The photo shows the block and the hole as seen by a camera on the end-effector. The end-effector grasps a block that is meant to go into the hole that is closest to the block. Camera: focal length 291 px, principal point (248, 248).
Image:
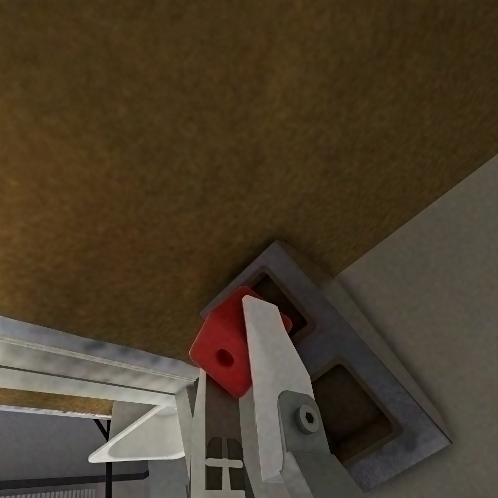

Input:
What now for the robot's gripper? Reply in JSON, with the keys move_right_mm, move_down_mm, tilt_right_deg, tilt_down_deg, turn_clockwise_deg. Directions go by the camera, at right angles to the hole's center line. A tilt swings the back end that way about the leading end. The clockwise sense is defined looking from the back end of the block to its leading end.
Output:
{"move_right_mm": -0.1, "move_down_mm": -0.1, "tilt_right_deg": 5, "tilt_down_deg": -17, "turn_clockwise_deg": 12}

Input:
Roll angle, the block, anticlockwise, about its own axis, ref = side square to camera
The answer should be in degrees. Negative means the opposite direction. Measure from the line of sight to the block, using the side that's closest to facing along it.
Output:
+5

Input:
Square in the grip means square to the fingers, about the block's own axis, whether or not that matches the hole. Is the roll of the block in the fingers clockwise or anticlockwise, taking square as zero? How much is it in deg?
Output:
Anticlockwise, 11 deg

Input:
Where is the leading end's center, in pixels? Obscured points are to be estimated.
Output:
(255, 322)

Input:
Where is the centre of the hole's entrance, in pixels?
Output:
(261, 317)

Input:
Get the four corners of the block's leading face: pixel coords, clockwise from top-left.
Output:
(244, 282), (295, 320), (266, 359), (221, 323)

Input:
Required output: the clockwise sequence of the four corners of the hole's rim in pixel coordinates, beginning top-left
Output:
(218, 311), (263, 269), (309, 324), (259, 365)

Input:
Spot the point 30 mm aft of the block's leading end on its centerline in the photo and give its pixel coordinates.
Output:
(228, 354)

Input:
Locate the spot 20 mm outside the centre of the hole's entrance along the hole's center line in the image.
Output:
(248, 325)

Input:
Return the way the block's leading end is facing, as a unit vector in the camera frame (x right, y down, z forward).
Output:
[0.44, -0.27, 0.86]

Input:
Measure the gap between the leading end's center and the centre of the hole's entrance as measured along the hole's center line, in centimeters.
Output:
1.01 cm

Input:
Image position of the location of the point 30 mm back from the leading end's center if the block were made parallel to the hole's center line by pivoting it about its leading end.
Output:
(232, 336)

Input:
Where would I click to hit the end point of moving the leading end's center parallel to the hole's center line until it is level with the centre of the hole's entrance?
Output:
(261, 318)

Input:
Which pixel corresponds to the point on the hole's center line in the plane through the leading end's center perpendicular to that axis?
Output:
(255, 321)
